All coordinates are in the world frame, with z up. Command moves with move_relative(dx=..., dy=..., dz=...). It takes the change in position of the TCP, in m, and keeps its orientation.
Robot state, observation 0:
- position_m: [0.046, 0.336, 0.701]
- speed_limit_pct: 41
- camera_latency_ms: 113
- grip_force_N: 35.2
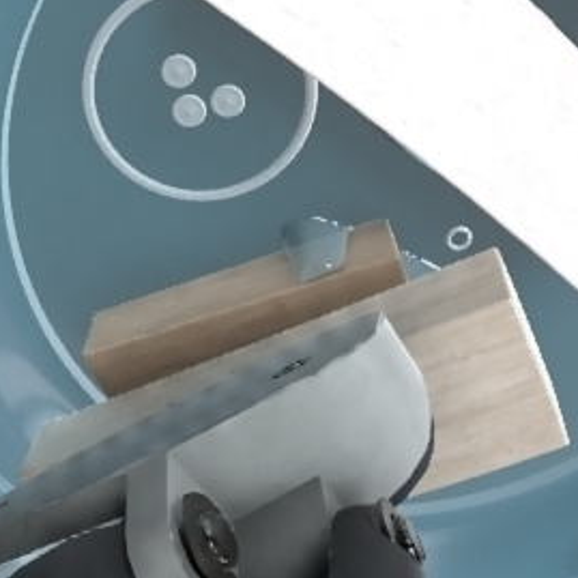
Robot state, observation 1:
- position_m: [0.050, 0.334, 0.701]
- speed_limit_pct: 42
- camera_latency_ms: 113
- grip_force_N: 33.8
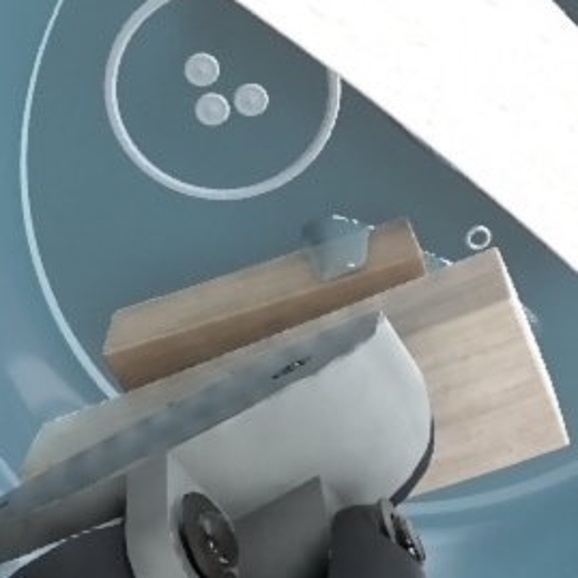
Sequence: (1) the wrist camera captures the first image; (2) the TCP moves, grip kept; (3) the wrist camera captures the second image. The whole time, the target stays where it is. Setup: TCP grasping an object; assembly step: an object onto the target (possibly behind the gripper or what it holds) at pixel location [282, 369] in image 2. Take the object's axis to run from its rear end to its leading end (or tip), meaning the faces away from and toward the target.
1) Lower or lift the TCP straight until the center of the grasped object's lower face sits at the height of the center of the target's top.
move_relative(dx=0.000, dy=0.000, dz=-0.008)
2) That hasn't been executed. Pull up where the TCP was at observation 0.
[0.046, 0.336, 0.701]
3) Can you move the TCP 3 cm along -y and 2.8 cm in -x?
move_relative(dx=-0.028, dy=-0.030, dz=0.000)
